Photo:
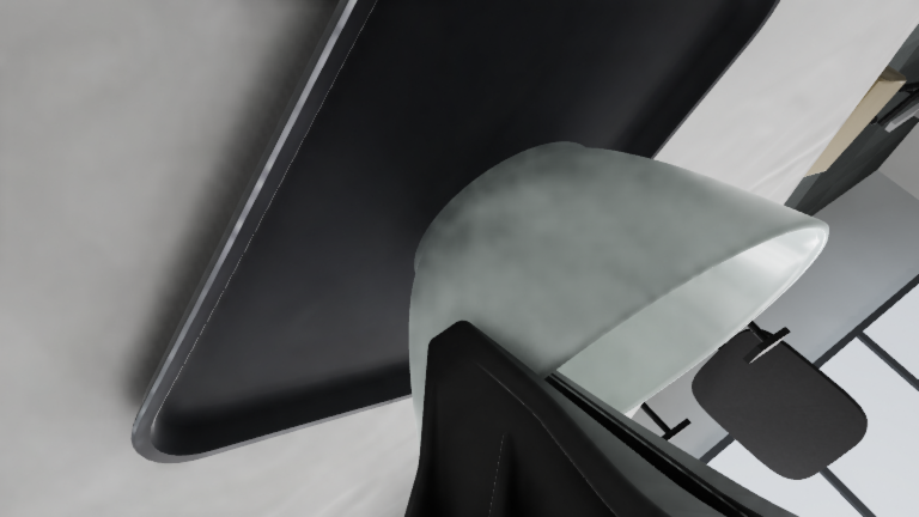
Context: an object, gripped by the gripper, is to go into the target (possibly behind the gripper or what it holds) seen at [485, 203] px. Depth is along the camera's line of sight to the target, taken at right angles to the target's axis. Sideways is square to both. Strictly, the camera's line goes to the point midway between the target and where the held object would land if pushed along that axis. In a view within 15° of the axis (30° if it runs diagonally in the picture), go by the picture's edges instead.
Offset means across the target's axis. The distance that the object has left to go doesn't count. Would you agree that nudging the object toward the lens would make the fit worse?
No
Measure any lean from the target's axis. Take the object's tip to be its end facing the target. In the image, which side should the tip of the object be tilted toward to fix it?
Left
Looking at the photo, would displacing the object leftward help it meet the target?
Yes
